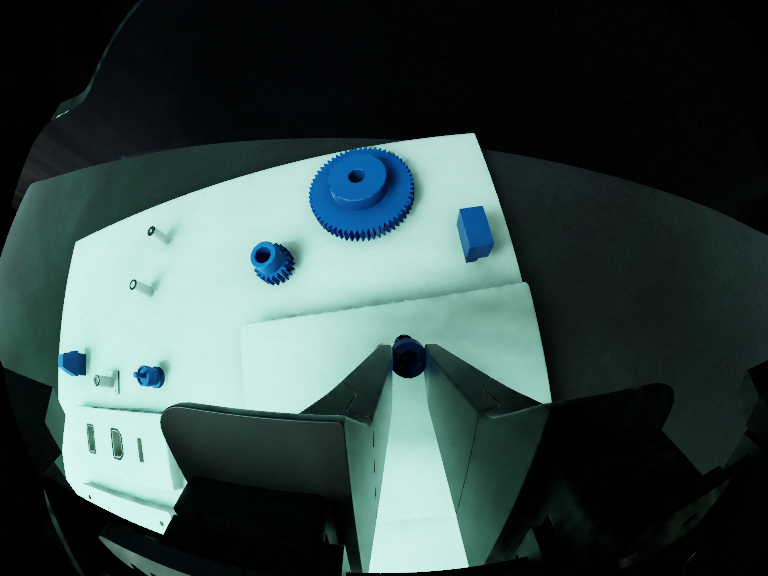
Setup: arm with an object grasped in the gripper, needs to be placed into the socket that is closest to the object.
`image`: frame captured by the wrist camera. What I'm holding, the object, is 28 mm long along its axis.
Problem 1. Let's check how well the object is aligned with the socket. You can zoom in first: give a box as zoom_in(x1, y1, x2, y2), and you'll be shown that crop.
zoom_in(340, 270, 460, 390)
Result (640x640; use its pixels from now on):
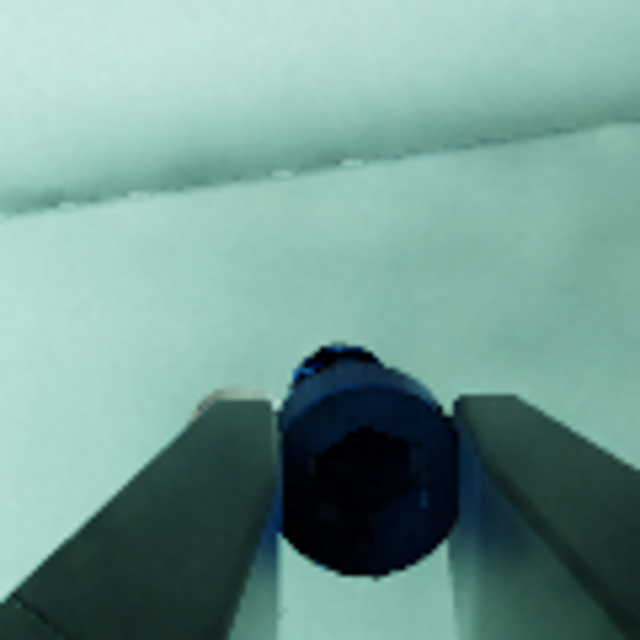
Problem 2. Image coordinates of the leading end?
(340, 393)
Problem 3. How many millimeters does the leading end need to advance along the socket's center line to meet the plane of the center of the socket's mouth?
Hard to tell from nearly end-on: about 1 to 17 mm. A side view would help.
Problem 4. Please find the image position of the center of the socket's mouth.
(238, 437)
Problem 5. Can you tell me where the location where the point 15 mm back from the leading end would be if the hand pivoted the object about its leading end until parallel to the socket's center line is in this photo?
(329, 367)
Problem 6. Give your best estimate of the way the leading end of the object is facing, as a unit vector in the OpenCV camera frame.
[0.00, -0.03, 1.00]
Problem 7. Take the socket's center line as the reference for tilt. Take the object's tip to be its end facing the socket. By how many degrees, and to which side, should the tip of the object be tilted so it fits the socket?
6.0° to the right
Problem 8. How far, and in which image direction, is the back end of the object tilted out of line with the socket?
6.0° to the right
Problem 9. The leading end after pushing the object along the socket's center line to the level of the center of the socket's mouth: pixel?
(348, 413)
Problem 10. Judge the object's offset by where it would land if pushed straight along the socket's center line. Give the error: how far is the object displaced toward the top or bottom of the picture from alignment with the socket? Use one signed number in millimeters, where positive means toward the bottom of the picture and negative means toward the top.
-1.9 mm
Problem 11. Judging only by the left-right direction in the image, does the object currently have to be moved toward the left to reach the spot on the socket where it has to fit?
Yes
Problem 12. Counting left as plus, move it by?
9.6 mm
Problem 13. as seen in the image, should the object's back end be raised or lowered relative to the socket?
it should be raised.
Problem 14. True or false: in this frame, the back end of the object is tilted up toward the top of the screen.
False
